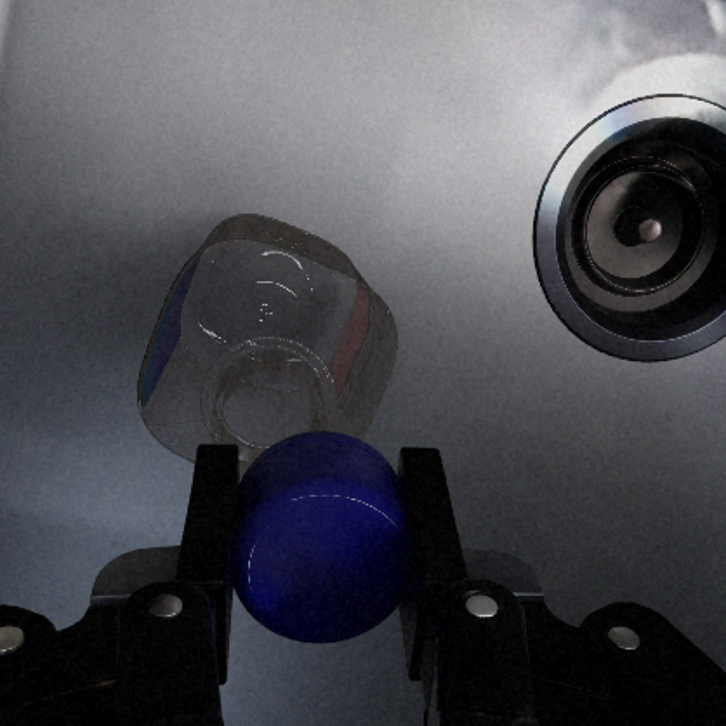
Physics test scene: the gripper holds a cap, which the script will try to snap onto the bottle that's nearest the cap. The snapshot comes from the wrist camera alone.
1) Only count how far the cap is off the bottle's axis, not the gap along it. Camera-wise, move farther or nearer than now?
Nearer
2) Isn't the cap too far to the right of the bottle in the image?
Yes
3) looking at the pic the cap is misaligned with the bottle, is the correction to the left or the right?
to the left
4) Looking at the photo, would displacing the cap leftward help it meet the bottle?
Yes
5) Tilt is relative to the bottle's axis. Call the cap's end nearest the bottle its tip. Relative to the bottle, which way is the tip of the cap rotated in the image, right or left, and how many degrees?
Right, 2 degrees
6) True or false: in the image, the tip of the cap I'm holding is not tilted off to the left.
True
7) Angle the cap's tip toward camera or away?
away
